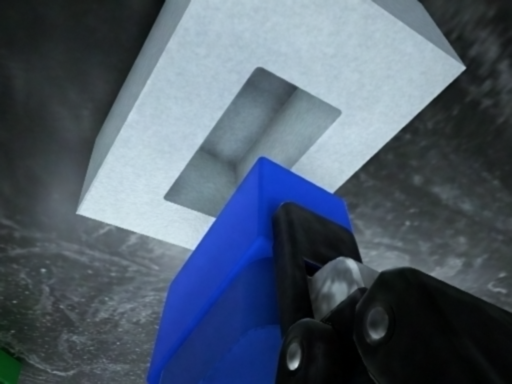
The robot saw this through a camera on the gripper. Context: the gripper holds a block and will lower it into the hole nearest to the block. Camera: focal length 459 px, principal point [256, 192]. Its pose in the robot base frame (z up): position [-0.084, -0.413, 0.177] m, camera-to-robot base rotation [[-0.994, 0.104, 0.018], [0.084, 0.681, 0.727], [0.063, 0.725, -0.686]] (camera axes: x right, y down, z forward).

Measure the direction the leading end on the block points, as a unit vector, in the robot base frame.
[-0.06, 0.24, -0.97]
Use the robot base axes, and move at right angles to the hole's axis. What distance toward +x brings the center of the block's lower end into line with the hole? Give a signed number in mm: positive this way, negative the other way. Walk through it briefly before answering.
Move to the right ≈ 0.4 mm, along [-1.00, 0.05, 0.00]
Move away from the viewer ≈ -17.7 mm, along [0.05, 1.00, 0.00]
x: 0.4 × -1.0 + -17.7 × 0.05 = -1.3 mm
Final answer: -1.3
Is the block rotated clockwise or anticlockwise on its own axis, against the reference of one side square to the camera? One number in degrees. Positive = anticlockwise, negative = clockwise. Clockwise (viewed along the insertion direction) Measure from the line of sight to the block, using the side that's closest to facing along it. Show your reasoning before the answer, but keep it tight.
Across its leading end, its midline runs from [209, 227] to [290, 266]
Square to the camera, that would run from [203, 245] to [298, 249]
So it's rolled about 29° clockwise
Final answer: -29
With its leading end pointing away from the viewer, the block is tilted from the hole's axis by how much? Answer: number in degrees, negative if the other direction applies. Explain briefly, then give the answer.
If it were straight, the block would be seen about 54° from end-on
It's seen about 40° from end-on
Its rear end leans 54 - 40 = 14° toward the viewer, so its leading end points away from the viewer
Final answer: 14
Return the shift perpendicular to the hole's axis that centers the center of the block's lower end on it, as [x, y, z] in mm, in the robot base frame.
[-1.3, -17.7, 0.0]
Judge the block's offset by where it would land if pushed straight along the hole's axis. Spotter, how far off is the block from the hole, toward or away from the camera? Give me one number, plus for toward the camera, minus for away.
-17.7 mm
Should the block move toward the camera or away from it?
toward
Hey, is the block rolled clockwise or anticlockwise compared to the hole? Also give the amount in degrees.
Anticlockwise, 1°
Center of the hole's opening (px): [246, 158]
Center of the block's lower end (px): [251, 247]
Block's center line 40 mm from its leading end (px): [247, 347]
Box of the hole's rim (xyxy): [161, 64, 344, 226]
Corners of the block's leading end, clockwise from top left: [260, 154], [347, 201], [243, 320], [167, 287]
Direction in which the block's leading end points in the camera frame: [0.01, -0.54, 0.84]
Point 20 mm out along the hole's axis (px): [249, 202]
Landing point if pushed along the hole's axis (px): [247, 194]
